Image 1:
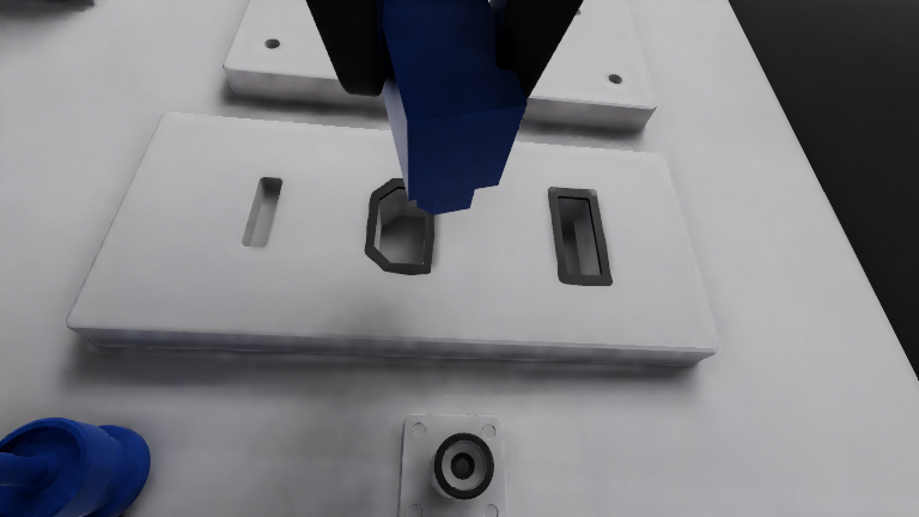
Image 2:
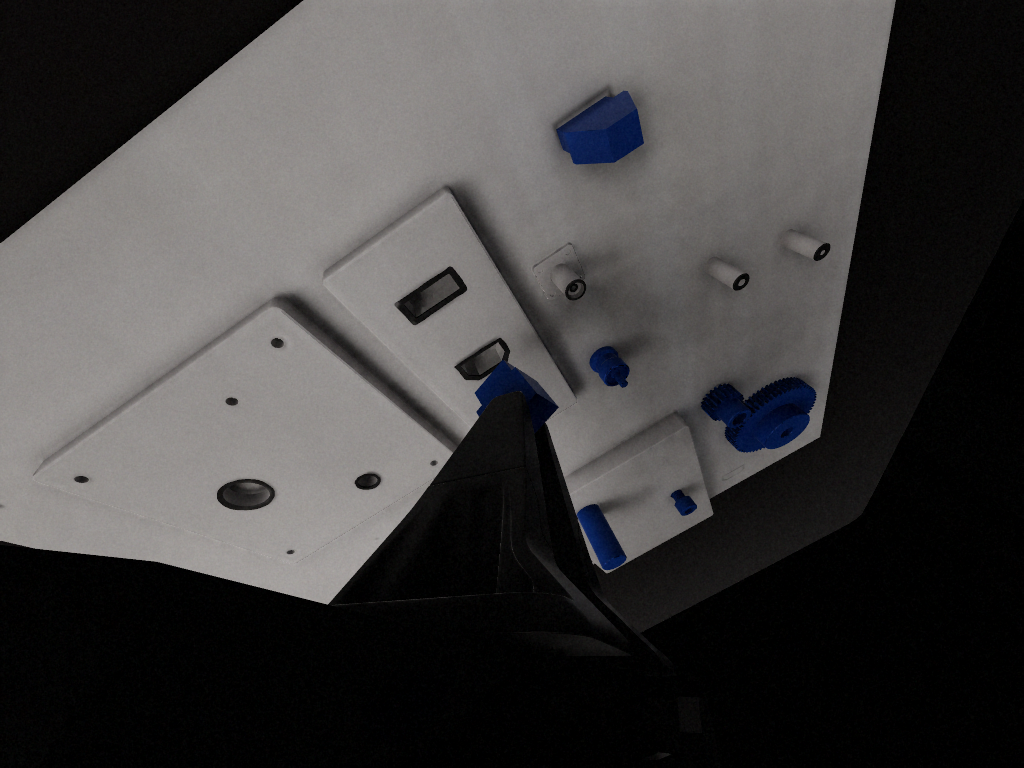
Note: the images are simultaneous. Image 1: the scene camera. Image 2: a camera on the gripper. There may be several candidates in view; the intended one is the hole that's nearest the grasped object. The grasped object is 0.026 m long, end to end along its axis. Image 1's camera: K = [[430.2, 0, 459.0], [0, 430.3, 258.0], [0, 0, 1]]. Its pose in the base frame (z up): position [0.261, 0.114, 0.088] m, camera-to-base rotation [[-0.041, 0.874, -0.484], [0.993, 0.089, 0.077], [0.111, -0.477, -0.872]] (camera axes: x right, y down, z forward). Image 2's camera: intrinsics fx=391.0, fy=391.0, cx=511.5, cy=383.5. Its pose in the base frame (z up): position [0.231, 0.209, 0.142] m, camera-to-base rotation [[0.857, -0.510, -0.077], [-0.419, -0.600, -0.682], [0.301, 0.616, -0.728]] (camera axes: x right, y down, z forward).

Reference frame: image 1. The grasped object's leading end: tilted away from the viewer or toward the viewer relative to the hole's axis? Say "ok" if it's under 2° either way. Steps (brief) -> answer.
If it were straight, the grasped object would be seen about 40° from end-on
It's seen about 33° from end-on
Its rear end leans 40 - 33 = 7° toward the viewer, so its leading end points away from the viewer
So: away

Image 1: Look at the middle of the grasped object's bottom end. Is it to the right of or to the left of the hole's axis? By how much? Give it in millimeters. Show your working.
Leading end at [433, 168], hole at [401, 223]
Gap along the axis ≈ 19.9 mm
Pushed straight in, it lands at [427, 233]
Its miss has a component of 26.8 px to the right
Scale that way ≈ 4.97 px/mm
Offset = 26.8 / 4.97 = 5.4 mm
So: 5.4 mm right

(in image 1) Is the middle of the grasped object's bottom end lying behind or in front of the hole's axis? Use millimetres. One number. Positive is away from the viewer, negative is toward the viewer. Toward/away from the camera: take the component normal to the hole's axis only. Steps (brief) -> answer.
Image 1: leading end at [433, 168], hole at [401, 223]
Image 2: leading end at [496, 380], hole at [485, 362]
Let g be the gap along the axis, d the offset away from image 1's camera, and s the offset to the right in image 1
s ≈ 5.4 mm
In image 1 it looks 8.8 mm out along the axis: 0.55 g + 0.84 d - 0.05 s = 8.8
In image 2 it looks 0.9 mm across the axis (right is positive): -0.97 d - 0.23 s = 0.9
Solving: g = 19.9 mm, d = -2.2 mm
So: -2.2

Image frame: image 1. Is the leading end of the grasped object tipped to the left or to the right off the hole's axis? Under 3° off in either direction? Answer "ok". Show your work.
Leading end at [433, 168]
20 mm back along its center line: [440, 74]
If it were straight, that would be at [442, 59]
The difference has a component of 1.7 px to the left
At about 8.37 px/mm, that's 1.7 / 8.37 = 0.2 mm
Its rear end leans asin(0.2 / 20) = 1° that way, so its leading end points to the right
So: ok
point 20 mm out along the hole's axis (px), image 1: [400, 155]
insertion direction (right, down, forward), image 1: [-0.11, 0.48, 0.87]
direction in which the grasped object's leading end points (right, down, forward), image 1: [-0.10, 0.36, 0.93]
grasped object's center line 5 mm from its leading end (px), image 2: [501, 388]
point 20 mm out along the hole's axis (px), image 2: [498, 392]
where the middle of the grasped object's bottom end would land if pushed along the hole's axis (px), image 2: [482, 351]
